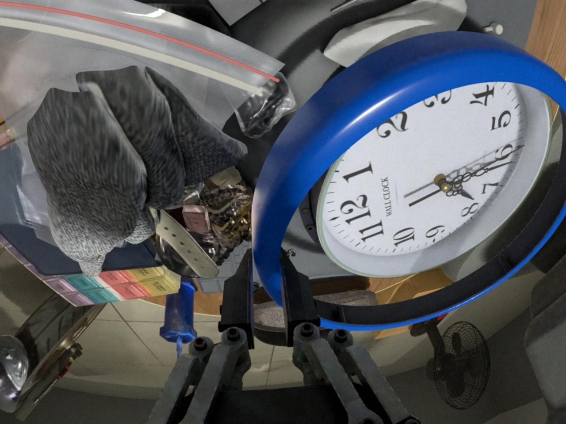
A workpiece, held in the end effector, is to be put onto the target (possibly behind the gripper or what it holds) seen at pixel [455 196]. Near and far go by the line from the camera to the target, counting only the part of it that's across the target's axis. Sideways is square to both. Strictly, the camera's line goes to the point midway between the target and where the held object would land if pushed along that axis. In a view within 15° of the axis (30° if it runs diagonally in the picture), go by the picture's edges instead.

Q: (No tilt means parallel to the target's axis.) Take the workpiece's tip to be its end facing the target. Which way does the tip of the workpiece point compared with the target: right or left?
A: Right
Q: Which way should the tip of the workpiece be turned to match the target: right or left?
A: Left
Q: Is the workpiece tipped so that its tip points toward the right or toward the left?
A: Its tip points toward the right.
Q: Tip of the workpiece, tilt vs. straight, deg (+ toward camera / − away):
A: -4°
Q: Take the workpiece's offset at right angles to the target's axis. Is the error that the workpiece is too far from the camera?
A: No
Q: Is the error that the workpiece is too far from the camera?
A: No
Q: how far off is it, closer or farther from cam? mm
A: closer, 22.8 mm
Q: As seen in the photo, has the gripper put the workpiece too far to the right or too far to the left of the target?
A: It has put it too far to the left.
